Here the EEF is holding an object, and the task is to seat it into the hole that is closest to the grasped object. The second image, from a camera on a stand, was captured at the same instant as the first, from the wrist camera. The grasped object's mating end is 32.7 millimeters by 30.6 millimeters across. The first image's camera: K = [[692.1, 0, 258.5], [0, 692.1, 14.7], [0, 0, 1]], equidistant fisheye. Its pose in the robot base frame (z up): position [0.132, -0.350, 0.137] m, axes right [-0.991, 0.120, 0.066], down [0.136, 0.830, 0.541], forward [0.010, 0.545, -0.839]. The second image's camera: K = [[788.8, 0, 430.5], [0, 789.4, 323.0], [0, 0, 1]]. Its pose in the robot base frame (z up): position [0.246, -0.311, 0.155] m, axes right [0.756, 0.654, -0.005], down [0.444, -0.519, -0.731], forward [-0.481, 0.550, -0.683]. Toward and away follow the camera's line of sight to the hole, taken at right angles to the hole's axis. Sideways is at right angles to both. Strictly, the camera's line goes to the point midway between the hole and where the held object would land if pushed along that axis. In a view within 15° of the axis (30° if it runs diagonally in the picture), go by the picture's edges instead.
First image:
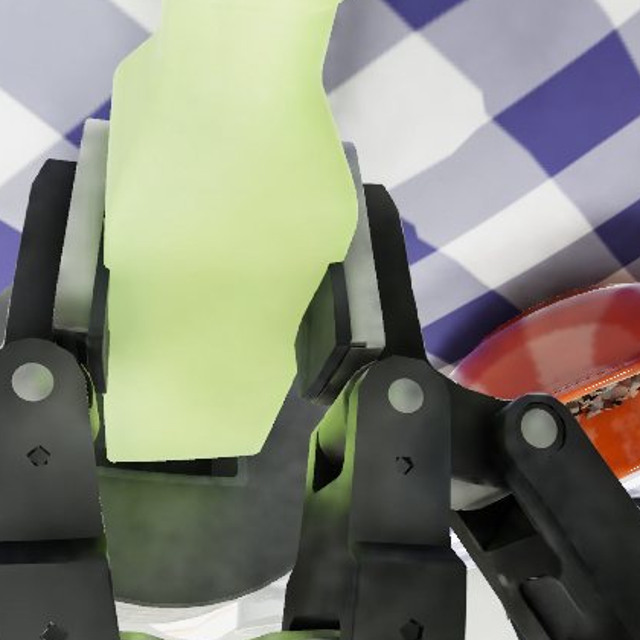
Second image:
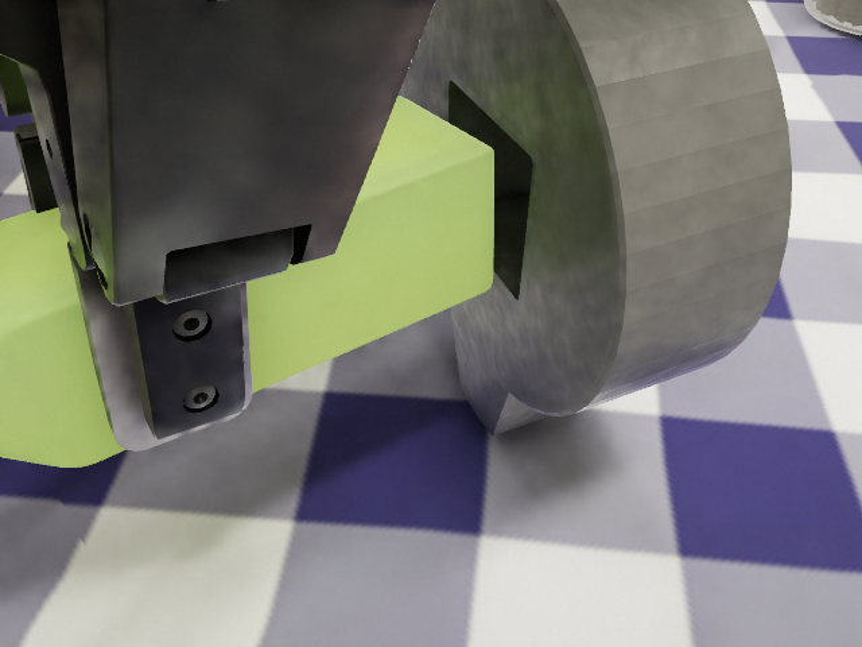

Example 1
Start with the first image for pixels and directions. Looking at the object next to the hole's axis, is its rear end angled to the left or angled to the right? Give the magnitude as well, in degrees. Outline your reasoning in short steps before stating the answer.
Leading end at [176, 402]
50 mm back along its center line: [199, 275]
If it were straight, that would be at [246, 281]
The difference has a component of 44.1 px to the left
At about 5.98 px/mm, that's 44.1 / 5.98 = 7.4 mm
Its rear end leans asin(7.4 / 50) = 9° that way, so its leading end points to the right
Answer: left, 9°
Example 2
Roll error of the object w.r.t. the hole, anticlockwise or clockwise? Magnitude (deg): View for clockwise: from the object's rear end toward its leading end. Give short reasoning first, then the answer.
Across its leading end, its midline runs from [106, 403] to [245, 399]
Matched to the hole, that would run from [106, 397] to [245, 404]
So it's rolled about 5° anticlockwise
Answer: anticlockwise, 5°
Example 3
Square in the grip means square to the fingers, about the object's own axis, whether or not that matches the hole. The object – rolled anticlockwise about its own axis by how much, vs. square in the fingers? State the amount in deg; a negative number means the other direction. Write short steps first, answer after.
Across its leading end, its midline runs from [106, 403] to [245, 399]
Square in the fingers, that would run from [106, 397] to [245, 405]
So it's rolled about 6° anticlockwise
Answer: +6
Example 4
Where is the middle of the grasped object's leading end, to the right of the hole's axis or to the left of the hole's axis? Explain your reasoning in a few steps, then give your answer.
Leading end at [176, 402], hole at [162, 408]
Gap along the axis ≈ 5.7 mm
Pushed straight in, it lands at [170, 412]
Its miss has a component of 9.4 px to the right
Scale that way ≈ 4.41 px/mm
Offset = 9.4 / 4.41 = 2.1 mm
Answer: right
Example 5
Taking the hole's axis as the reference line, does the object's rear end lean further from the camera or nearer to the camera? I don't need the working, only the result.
nearer
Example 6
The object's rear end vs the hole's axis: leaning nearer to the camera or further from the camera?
nearer
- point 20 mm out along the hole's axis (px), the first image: [183, 371]
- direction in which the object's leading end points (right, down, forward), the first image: [-0.16, 0.84, 0.52]
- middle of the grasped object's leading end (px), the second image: [453, 187]
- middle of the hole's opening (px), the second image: [484, 189]
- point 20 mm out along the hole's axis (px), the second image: [390, 213]
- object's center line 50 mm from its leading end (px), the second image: [214, 277]
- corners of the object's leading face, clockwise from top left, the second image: [407, 92], [499, 146], [500, 284], [417, 219]
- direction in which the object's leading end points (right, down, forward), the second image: [0.84, -0.38, 0.39]
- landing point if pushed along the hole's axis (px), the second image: [479, 181]
